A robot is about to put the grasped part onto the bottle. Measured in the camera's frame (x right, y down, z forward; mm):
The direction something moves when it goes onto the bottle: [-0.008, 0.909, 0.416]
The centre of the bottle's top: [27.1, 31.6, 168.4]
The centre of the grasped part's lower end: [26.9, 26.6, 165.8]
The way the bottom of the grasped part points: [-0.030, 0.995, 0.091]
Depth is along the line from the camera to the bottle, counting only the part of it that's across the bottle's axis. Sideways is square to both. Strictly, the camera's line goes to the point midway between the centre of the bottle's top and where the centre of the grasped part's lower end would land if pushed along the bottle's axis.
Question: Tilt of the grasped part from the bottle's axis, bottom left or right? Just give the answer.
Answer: right
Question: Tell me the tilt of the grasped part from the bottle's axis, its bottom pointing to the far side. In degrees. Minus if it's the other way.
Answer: -19.3
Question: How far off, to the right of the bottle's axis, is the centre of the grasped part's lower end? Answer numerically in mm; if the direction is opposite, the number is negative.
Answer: -0.2
